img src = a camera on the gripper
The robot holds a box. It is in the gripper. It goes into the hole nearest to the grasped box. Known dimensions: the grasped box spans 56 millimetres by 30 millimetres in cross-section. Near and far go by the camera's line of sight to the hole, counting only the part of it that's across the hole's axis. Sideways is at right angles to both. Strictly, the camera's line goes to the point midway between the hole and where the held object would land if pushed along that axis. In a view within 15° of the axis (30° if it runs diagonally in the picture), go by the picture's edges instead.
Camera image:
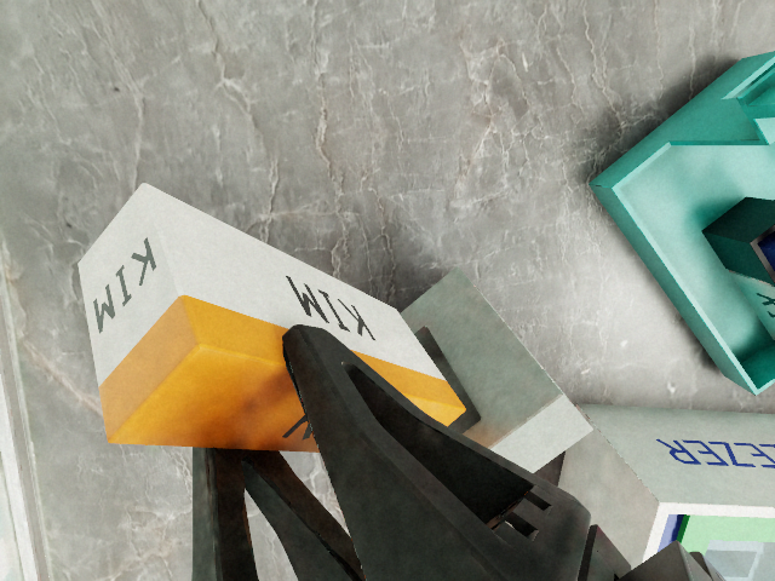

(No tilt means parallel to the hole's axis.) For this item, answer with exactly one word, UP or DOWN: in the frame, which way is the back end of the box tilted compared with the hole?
DOWN
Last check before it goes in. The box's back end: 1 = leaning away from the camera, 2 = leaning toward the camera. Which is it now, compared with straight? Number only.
2
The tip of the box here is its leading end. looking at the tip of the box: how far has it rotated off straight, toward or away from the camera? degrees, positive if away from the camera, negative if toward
+15°
